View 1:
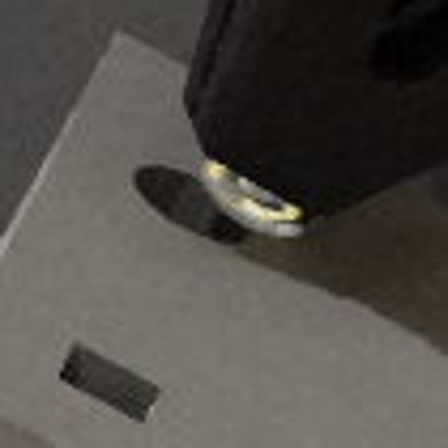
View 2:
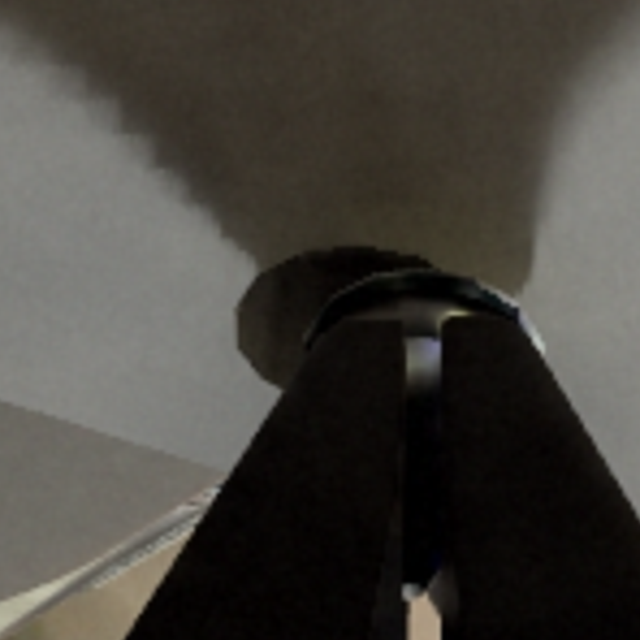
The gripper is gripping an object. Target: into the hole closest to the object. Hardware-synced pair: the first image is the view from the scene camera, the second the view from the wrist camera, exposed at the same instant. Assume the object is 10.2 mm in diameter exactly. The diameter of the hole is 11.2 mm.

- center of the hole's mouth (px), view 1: (193, 204)
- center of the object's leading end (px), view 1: (248, 210)
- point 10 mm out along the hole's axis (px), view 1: (248, 107)
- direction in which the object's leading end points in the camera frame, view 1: [-0.47, 0.79, 0.39]
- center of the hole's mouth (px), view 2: (360, 331)
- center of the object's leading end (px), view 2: (424, 329)
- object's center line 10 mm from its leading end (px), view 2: (414, 530)
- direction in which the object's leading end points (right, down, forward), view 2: [0.02, -0.62, 0.78]
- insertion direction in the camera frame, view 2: [0.02, -0.63, 0.78]
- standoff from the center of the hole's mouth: 2.4 mm
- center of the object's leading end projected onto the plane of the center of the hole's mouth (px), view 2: (426, 284)
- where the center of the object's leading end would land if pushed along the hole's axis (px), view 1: (234, 233)
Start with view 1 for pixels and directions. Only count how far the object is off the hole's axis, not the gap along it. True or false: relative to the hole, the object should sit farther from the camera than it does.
True
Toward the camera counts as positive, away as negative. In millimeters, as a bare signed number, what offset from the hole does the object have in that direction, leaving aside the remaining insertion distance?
1.1
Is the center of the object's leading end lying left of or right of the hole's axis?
right
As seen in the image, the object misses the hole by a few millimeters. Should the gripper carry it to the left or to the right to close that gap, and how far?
To the left, 4.2 mm
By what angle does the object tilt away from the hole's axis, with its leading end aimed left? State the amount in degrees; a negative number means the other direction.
0.1
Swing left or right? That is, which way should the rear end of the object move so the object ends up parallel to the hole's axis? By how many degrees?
left, 0.1°
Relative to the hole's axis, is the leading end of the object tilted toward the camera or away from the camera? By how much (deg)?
toward, 0.1°
